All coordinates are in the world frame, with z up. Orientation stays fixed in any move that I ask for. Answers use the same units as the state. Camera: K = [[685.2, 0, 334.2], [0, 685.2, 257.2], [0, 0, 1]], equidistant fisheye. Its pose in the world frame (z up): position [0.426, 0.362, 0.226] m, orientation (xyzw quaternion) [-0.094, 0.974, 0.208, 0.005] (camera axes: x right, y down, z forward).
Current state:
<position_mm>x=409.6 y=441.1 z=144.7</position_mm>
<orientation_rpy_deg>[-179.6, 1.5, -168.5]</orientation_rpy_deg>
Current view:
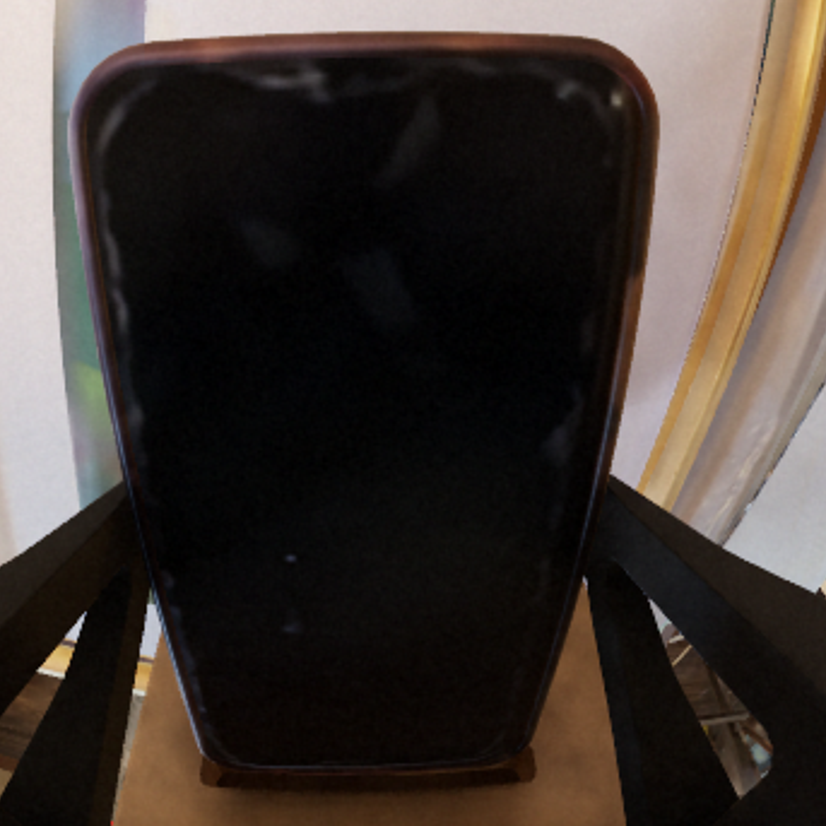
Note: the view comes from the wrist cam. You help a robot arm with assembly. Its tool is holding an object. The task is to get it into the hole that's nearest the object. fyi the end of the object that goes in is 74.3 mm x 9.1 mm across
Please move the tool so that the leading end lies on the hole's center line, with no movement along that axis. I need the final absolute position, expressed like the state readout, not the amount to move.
x=409.3 y=441.0 z=146.5
